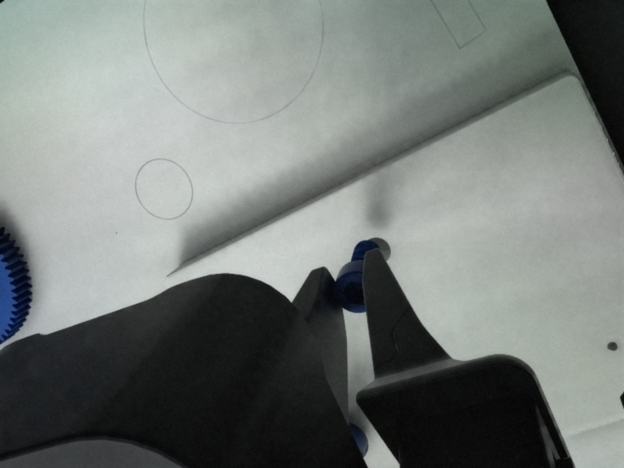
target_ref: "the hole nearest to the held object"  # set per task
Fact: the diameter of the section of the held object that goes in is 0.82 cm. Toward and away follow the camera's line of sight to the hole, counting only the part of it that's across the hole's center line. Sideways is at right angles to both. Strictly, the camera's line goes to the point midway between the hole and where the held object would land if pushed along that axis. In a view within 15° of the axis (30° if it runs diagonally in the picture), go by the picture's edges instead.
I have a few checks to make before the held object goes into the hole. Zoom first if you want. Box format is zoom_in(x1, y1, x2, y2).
zoom_in(330, 210, 440, 320)
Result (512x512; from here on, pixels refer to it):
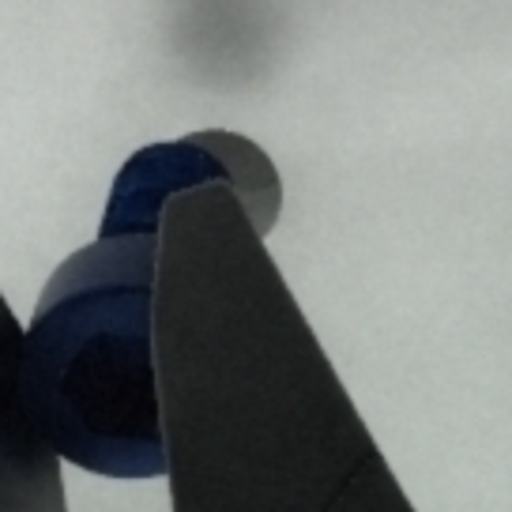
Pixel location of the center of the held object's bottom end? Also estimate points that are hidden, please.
(174, 195)
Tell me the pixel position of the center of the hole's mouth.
(215, 192)
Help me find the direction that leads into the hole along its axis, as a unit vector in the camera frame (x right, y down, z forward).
[0.24, -0.29, 0.93]
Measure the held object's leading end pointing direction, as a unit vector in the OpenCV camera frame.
[0.18, -0.36, 0.91]
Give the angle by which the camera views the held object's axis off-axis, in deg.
24
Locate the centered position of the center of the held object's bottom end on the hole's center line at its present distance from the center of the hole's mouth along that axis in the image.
(196, 231)
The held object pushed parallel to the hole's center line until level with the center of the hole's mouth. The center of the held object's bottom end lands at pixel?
(194, 157)
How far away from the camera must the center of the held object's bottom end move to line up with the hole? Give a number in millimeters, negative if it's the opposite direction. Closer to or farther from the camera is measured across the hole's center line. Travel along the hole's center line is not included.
+1.6
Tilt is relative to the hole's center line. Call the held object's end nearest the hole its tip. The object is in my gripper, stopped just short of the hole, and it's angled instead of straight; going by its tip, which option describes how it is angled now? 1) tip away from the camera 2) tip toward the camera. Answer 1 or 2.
2
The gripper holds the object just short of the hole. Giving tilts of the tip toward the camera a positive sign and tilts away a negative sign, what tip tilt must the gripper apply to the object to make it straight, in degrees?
-3°
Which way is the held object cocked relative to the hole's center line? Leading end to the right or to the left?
Left
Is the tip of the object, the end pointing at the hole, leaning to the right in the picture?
No
